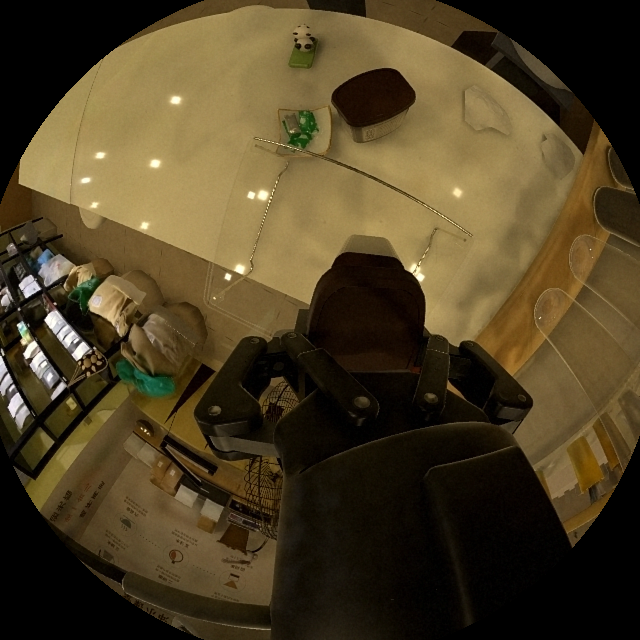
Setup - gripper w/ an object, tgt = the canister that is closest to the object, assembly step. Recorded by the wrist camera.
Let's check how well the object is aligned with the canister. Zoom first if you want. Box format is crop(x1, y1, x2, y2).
crop(190, 200, 450, 460)
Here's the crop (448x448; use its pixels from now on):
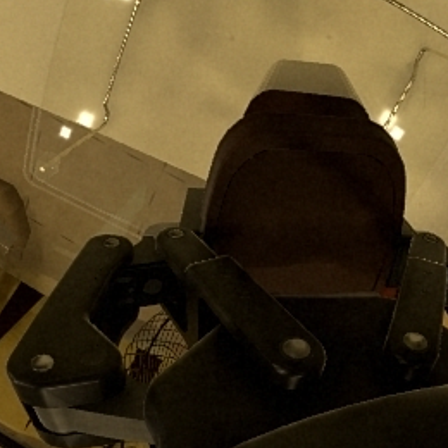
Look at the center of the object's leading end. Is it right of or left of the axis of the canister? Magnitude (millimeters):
0.0 mm
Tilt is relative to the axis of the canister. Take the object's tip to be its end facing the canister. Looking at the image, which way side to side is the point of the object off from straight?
Left
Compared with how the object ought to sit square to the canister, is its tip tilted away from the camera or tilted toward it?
Toward it
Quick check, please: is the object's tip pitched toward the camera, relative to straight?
Yes
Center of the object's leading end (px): (296, 243)
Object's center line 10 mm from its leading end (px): (300, 260)
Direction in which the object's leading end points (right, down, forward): [0.01, -0.53, 0.85]
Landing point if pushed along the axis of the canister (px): (300, 191)
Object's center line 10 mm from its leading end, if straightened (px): (295, 259)
